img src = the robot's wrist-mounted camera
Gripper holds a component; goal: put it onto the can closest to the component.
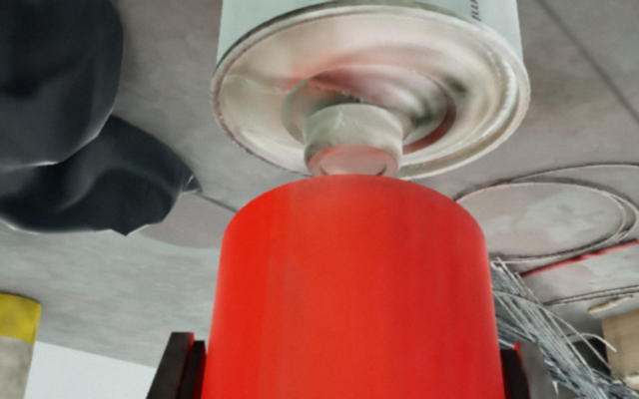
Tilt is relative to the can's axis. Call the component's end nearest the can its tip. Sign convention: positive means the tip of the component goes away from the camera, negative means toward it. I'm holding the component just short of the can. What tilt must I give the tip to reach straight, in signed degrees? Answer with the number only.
-13
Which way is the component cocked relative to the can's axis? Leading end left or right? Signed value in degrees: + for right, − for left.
0
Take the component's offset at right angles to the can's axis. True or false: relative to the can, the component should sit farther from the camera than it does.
False
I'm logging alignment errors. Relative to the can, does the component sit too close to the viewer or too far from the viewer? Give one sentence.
It sits too far from the viewer.
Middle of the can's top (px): (352, 167)
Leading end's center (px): (353, 260)
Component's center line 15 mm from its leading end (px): (352, 322)
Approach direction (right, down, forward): [0.03, -0.90, 0.44]
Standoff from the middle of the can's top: 20.4 mm
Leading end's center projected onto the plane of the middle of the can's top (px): (353, 175)
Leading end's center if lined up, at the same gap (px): (352, 253)
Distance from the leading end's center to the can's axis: 3.9 mm
